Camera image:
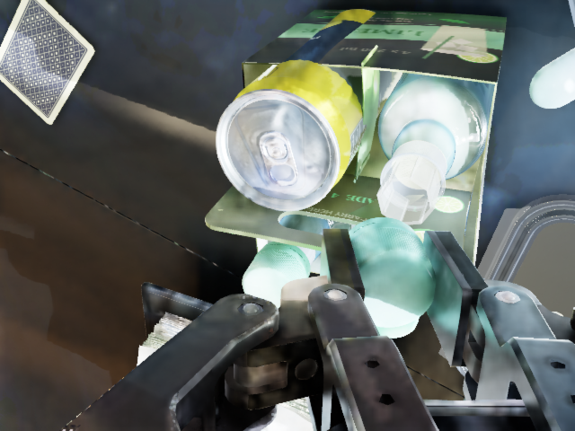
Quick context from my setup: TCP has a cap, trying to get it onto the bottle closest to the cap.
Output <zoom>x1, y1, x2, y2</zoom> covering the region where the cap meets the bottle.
<zoom>260, 70, 510, 320</zoom>
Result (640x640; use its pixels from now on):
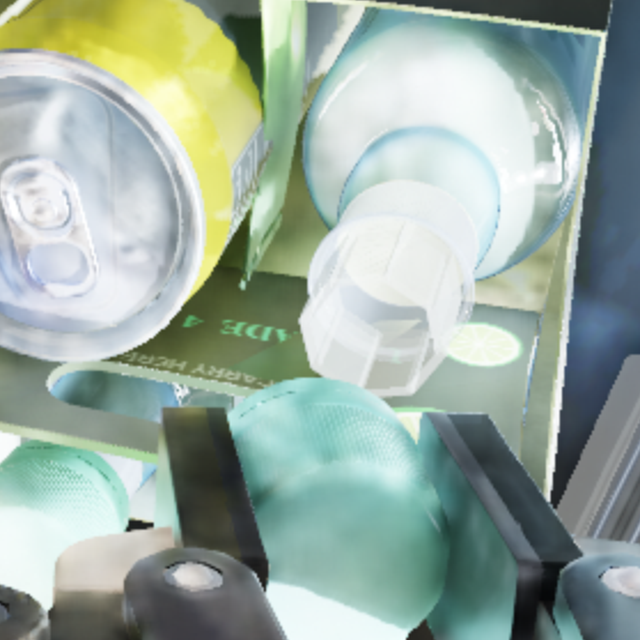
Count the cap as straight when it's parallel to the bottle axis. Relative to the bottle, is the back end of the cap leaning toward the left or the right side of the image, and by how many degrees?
Toward the right side, 18 degrees
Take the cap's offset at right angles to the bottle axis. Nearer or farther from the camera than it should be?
nearer
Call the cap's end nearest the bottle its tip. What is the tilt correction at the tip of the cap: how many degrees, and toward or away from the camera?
11° toward the camera
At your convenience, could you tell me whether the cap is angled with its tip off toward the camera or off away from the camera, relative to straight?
Away
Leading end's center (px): (306, 471)
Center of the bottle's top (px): (371, 337)
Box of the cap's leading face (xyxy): [201, 376, 412, 561]
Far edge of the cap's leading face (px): (280, 560)
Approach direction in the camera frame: [0.34, -0.50, 0.80]
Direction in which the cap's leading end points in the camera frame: [-0.01, -0.42, 0.91]
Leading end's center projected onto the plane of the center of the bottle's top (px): (365, 319)
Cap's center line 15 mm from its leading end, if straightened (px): (277, 546)
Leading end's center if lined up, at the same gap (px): (314, 492)
